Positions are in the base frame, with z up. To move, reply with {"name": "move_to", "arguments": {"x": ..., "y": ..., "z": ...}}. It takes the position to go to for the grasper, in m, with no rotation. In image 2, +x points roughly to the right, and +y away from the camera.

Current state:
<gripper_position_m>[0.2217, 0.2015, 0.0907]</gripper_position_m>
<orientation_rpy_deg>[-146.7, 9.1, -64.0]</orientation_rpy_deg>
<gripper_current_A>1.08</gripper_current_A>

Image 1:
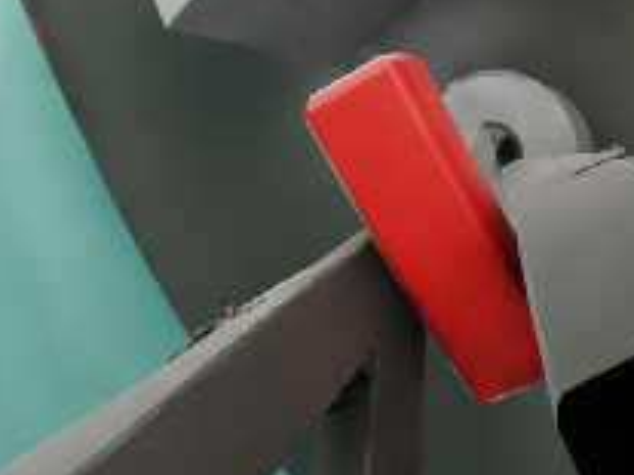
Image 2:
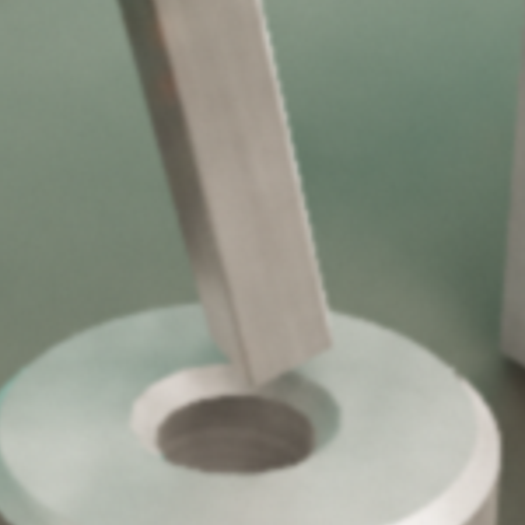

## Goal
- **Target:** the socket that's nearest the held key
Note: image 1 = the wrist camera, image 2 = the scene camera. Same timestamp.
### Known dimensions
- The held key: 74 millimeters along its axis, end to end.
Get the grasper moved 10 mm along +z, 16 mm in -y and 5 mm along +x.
{"name": "move_to", "arguments": {"x": 0.2267, "y": 0.1855, "z": 0.1007}}
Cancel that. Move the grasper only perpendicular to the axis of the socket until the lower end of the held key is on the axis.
{"name": "move_to", "arguments": {"x": 0.2187, "y": 0.1997, "z": 0.0907}}
